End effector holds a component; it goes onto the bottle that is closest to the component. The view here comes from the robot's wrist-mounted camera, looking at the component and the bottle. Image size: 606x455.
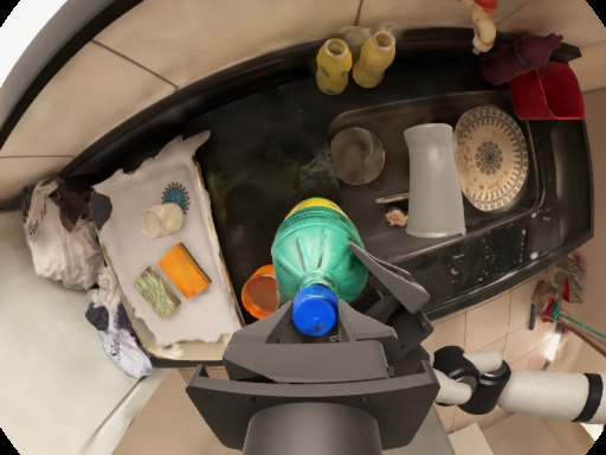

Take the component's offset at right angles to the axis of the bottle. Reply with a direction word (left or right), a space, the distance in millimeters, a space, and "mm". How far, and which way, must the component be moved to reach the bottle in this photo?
right 2.1 mm
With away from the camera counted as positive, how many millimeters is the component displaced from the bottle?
4.3 mm
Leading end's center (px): (315, 305)
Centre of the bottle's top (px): (318, 298)
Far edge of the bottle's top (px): (318, 313)
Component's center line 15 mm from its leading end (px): (315, 314)
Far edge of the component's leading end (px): (315, 325)
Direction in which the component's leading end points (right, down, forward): [0.06, -0.11, 0.99]
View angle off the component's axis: 24.0 degrees
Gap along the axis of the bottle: 3.1 mm
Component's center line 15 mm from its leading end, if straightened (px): (315, 315)
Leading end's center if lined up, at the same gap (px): (318, 300)
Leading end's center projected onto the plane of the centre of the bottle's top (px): (315, 303)
